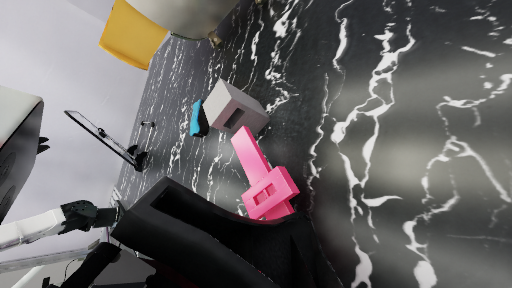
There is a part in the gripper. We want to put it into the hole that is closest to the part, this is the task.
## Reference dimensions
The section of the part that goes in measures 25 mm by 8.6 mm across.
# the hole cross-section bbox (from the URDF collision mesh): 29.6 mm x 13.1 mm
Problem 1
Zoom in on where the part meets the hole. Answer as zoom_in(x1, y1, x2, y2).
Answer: zoom_in(180, 80, 300, 200)
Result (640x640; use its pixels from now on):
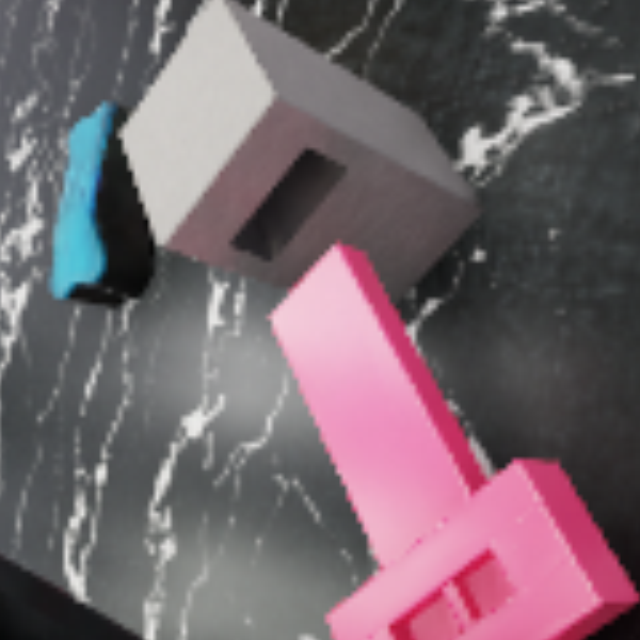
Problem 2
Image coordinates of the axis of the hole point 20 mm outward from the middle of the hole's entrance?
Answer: (318, 267)
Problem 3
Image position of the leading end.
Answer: (314, 283)
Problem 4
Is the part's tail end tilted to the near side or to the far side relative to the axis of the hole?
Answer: far side
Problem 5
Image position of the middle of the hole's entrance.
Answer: (288, 207)
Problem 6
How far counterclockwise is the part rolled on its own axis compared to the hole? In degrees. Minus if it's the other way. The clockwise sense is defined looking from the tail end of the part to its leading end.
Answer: 1
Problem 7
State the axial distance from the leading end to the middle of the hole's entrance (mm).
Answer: 15.4
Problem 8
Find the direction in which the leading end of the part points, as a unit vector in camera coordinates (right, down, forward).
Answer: [-0.41, -0.76, 0.50]
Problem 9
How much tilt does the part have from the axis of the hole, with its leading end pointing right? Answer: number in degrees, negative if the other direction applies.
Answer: 0
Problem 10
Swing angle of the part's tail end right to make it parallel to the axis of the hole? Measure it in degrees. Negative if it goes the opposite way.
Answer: 0
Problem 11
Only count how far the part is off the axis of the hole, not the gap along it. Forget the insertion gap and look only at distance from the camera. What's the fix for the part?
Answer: Move it toward the camera.
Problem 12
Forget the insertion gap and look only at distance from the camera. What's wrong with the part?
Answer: Too far from the camera.
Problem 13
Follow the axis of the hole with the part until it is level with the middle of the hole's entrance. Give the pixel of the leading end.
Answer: (292, 238)
